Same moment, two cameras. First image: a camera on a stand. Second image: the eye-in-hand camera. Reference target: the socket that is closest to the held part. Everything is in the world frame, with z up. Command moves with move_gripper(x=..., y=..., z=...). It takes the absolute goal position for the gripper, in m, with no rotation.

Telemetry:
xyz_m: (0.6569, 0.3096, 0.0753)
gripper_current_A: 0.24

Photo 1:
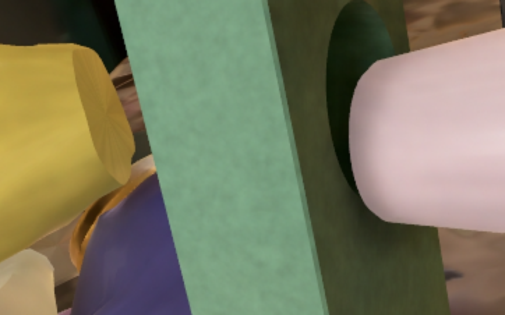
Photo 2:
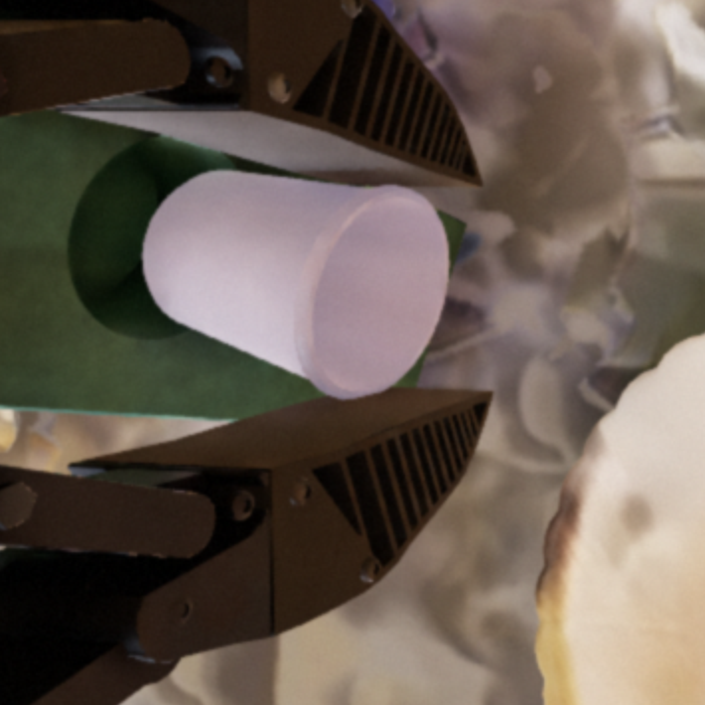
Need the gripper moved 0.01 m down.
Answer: move_gripper(x=0.6569, y=0.3096, z=0.0653)
